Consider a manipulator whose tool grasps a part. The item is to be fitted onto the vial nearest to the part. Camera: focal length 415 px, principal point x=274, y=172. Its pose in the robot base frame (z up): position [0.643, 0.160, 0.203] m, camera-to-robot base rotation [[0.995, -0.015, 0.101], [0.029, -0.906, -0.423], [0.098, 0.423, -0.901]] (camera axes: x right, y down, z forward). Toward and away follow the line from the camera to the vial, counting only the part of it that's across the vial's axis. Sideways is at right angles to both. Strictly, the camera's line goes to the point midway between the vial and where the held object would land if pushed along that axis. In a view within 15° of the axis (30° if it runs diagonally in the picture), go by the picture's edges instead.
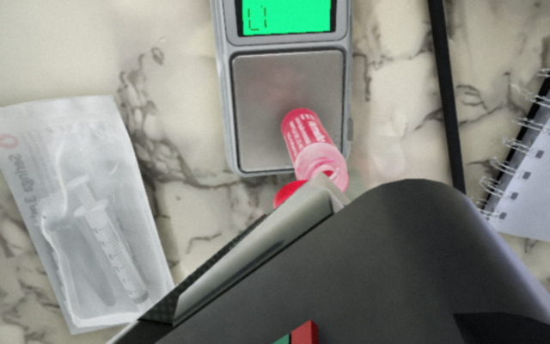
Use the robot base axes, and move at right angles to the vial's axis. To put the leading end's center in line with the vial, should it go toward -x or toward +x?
+x
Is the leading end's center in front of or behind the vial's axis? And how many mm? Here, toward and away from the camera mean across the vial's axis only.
in front, 9.1 mm
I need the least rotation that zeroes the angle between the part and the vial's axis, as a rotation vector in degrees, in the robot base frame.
[-13, -4, 0]
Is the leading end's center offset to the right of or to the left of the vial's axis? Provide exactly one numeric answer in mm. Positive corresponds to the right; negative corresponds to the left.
-10.0
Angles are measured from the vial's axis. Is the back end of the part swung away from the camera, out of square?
Yes
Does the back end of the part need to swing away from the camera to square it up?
No
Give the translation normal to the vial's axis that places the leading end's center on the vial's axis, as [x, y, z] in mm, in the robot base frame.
[12.7, -4.5, 0.0]
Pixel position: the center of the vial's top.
x=327, y=183
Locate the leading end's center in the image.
x=300, y=200
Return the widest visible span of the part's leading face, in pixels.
54 px
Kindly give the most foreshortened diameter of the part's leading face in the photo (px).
39 px
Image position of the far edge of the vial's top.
x=333, y=201
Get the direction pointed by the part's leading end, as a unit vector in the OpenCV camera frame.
[-0.15, -0.62, 0.77]
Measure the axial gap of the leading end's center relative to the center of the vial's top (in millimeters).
19.5 mm
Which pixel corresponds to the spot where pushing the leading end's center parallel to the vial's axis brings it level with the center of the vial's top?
x=291, y=172
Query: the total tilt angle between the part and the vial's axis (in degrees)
13.6°
